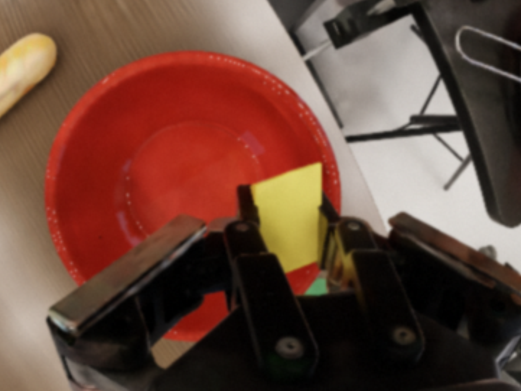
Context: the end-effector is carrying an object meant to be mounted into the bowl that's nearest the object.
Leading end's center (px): (272, 217)
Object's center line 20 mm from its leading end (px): (279, 220)
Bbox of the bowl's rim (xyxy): [52, 63, 329, 333]
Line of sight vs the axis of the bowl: 15°
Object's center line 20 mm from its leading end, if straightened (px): (278, 229)
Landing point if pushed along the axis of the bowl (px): (269, 213)
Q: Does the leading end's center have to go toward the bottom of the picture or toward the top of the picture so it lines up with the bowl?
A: Up
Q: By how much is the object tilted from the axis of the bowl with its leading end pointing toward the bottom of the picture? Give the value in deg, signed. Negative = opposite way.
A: 11
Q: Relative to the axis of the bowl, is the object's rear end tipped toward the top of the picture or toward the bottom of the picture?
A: Up
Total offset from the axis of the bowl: 0.0419 m
